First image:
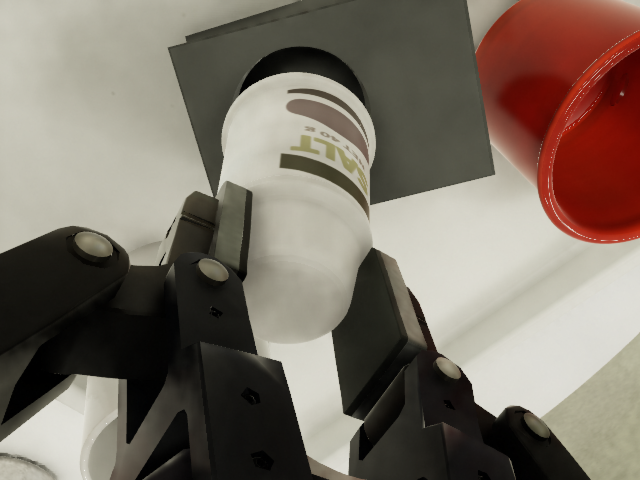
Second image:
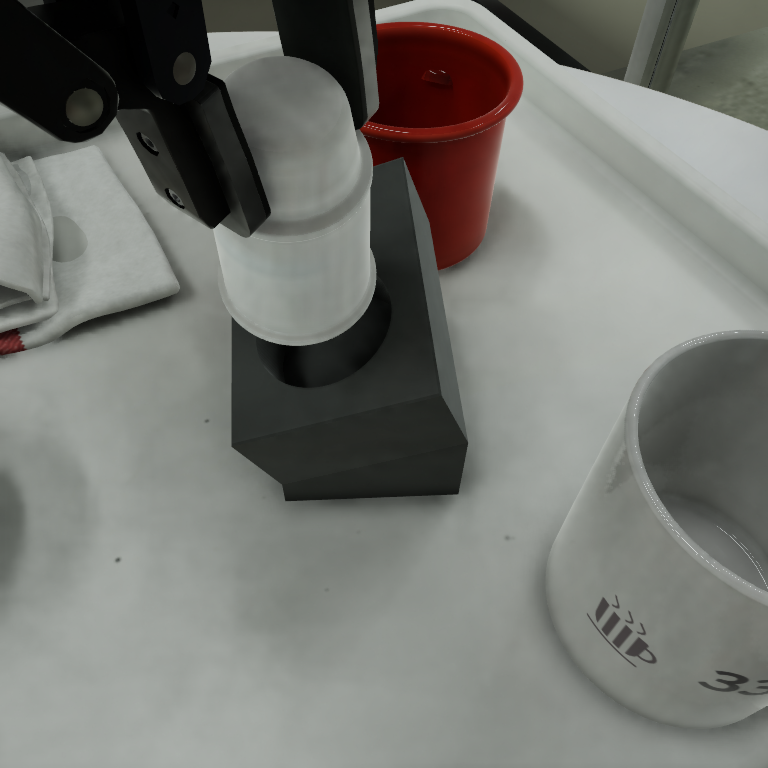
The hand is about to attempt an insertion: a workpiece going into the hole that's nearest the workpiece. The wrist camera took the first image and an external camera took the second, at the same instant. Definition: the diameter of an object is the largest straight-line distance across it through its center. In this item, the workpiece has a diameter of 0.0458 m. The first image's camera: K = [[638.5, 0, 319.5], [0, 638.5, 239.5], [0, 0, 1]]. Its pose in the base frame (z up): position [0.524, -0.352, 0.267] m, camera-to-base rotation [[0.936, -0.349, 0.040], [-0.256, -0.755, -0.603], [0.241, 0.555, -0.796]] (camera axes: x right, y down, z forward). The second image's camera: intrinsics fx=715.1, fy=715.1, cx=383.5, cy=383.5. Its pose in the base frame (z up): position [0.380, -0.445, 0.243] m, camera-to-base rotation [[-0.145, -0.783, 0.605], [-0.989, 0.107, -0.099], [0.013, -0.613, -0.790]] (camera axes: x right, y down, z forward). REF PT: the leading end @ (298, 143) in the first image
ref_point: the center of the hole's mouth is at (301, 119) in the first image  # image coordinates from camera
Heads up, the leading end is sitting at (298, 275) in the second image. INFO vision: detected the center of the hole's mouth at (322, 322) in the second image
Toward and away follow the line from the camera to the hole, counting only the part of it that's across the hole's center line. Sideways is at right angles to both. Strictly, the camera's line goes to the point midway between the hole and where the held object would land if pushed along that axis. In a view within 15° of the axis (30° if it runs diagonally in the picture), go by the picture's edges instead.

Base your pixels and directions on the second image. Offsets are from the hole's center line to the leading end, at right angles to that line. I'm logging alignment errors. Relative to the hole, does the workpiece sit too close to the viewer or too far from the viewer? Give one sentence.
It sits too close to the viewer.
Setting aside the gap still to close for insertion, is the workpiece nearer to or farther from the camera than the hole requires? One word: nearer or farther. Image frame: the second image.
nearer
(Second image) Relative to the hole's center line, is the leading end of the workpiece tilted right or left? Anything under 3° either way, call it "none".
left
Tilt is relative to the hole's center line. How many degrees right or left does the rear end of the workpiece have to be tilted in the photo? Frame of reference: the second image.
15.0° left.
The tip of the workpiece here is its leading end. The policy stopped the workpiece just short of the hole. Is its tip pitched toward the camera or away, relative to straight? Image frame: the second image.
Its tip is pitched away from the camera.
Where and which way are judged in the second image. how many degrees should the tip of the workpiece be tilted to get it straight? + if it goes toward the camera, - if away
+15.9°
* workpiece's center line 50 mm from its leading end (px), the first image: (289, 250)
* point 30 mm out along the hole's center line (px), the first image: (300, 132)
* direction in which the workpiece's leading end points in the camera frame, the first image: [0.02, -0.63, 0.77]
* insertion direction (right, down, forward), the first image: [-0.02, -0.30, 0.95]
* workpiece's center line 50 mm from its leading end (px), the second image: (286, 162)
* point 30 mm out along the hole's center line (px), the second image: (282, 269)
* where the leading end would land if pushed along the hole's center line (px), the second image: (332, 323)
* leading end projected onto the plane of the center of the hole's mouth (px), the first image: (299, 130)
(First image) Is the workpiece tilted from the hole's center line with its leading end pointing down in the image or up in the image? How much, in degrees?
up, 21.6°
